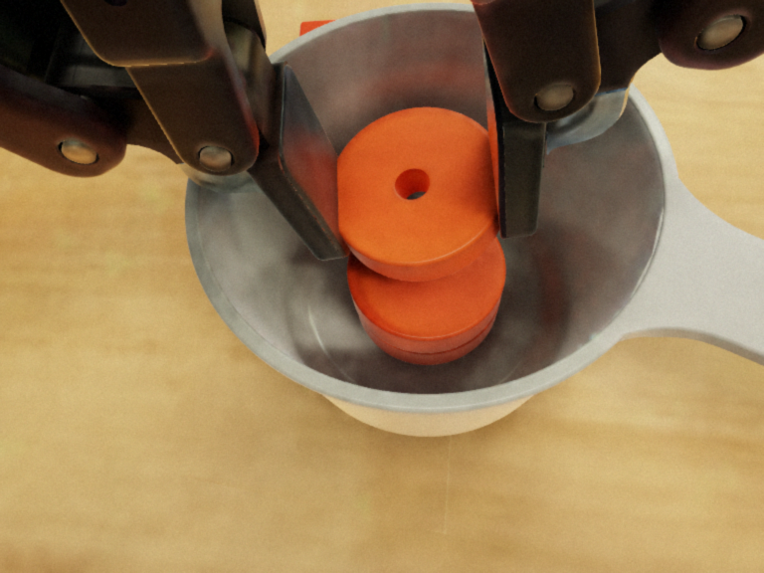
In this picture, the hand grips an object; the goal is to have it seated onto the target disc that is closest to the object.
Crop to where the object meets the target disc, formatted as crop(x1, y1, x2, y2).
crop(200, 50, 560, 410)
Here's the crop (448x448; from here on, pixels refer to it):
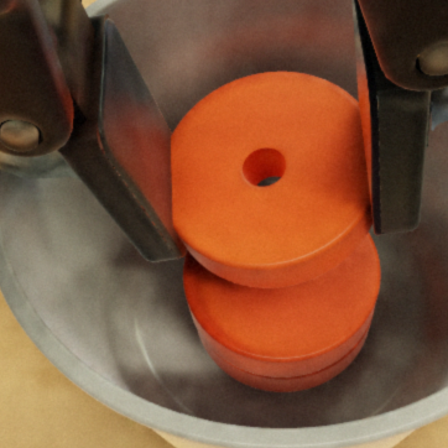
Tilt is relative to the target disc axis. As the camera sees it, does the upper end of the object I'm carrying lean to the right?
No
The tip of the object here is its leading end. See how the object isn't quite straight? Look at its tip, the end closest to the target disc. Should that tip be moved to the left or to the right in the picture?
Left
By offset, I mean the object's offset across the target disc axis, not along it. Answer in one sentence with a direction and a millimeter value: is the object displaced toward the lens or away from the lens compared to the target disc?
It is displaced 9.2 mm away from the lens.
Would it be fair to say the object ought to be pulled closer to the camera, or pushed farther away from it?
pulled
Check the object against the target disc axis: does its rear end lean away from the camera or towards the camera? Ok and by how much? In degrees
towards, 5 deg
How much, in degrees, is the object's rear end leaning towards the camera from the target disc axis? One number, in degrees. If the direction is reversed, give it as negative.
+5
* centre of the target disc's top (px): [280, 267]
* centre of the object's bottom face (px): [274, 192]
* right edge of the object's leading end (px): [381, 181]
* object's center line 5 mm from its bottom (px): [270, 178]
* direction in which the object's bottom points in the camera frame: [0.22, 0.34, 0.92]
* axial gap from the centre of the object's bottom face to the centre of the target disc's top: 11.8 mm
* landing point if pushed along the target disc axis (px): [275, 225]
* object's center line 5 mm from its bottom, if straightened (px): [274, 175]
